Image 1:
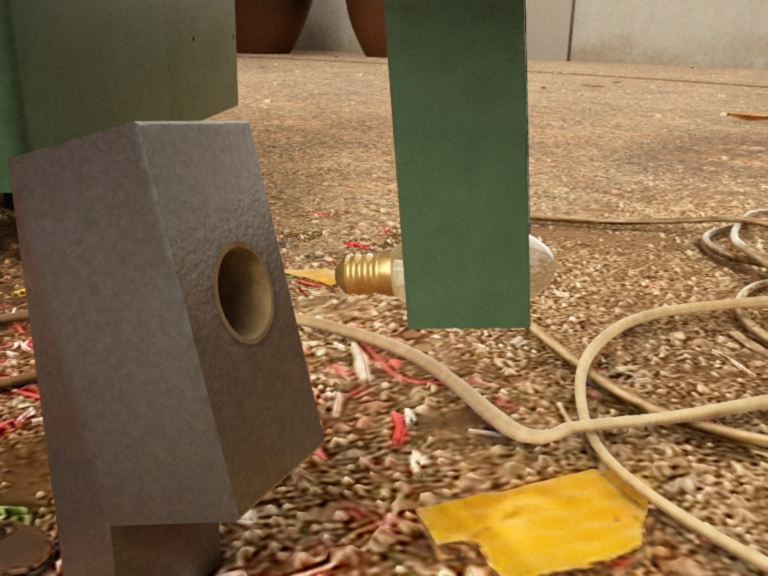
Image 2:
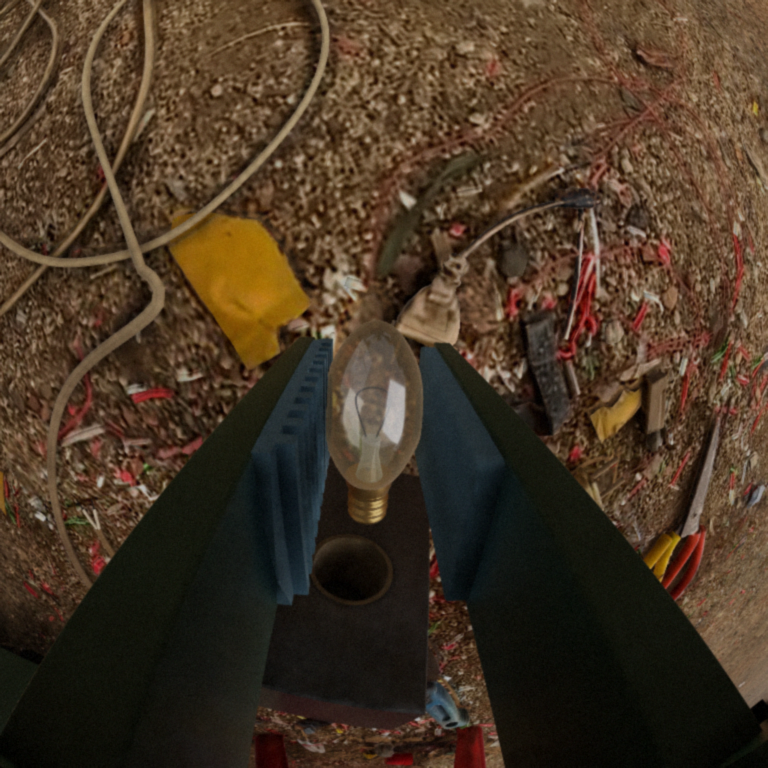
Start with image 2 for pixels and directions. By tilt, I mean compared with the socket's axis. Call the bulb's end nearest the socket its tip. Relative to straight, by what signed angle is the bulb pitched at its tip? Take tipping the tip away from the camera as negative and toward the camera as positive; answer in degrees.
+7°
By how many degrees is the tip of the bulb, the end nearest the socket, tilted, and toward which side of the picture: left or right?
10° to the right
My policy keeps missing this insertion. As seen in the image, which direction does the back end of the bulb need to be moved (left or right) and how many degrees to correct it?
Right, 10 degrees
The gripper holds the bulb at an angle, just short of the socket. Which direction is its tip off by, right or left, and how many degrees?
Right, 10 degrees
